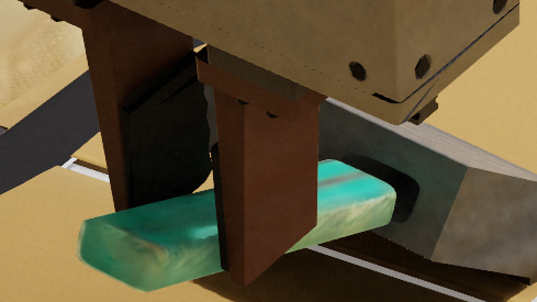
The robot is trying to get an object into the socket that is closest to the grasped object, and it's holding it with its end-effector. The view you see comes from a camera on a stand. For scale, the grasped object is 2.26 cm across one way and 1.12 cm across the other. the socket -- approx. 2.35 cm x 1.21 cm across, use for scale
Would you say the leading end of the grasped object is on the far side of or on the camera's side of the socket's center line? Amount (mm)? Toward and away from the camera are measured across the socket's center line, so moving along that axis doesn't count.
Far side, 2.6 mm

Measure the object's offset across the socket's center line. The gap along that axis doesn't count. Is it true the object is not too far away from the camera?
No

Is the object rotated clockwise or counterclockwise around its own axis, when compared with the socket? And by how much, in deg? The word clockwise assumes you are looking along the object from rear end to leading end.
0°

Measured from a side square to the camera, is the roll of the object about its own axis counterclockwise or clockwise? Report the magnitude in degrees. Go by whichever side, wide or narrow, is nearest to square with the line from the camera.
Clockwise, 34°

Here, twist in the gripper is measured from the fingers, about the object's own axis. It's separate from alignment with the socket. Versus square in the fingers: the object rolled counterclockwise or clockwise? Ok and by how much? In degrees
Clockwise, 1°

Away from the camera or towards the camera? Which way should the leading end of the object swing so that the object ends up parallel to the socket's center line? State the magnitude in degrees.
Away, 3°

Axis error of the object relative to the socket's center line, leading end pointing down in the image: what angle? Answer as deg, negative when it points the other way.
-15

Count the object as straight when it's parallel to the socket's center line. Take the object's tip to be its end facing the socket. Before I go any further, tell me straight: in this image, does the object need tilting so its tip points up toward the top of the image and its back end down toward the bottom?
No

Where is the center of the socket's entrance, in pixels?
[375, 187]

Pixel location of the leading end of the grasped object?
[360, 191]

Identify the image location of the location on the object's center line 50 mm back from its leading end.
[238, 223]

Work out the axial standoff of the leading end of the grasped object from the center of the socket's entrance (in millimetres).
2.4 mm

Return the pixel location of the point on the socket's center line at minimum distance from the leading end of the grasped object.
[371, 186]

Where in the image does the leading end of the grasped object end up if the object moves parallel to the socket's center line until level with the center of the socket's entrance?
[365, 192]
